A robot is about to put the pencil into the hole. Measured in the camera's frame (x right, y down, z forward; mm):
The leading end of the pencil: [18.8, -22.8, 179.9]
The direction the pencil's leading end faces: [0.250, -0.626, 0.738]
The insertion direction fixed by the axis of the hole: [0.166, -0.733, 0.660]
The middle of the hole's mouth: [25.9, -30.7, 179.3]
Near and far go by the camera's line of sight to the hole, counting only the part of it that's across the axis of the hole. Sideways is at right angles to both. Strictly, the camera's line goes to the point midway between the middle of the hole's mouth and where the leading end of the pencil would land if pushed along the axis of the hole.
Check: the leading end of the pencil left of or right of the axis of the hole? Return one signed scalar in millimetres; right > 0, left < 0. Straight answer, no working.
-6

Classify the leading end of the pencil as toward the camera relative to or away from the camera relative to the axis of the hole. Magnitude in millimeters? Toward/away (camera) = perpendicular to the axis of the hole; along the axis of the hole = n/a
Away, 6 mm

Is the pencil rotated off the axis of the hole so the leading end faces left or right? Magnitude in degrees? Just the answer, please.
Right, 5°

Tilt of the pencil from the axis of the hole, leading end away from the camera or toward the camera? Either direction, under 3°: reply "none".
Away
